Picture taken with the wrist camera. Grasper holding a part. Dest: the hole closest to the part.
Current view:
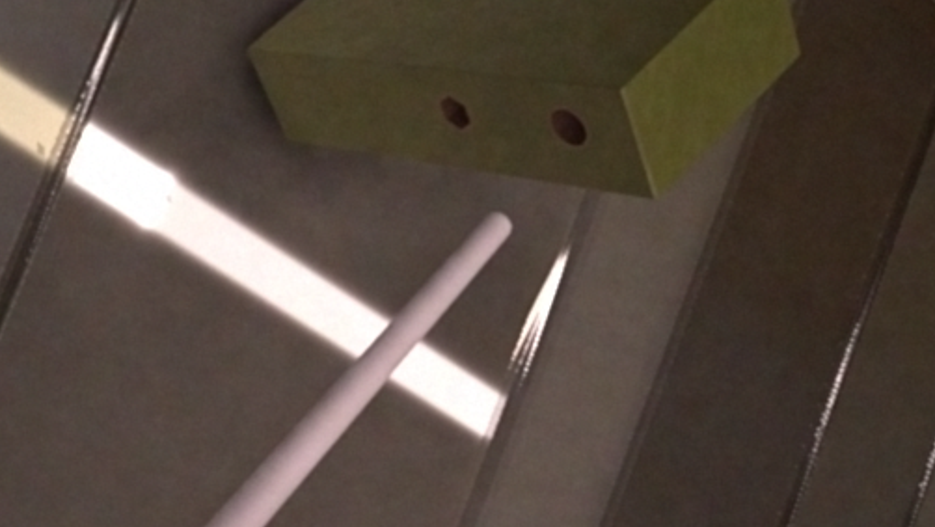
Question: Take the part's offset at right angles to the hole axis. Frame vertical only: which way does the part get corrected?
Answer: Toward the top
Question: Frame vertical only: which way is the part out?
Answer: Toward the bottom
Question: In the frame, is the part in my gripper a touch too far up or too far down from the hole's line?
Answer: down
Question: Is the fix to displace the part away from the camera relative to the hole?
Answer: Yes
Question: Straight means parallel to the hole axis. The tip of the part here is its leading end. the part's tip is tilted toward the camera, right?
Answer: no
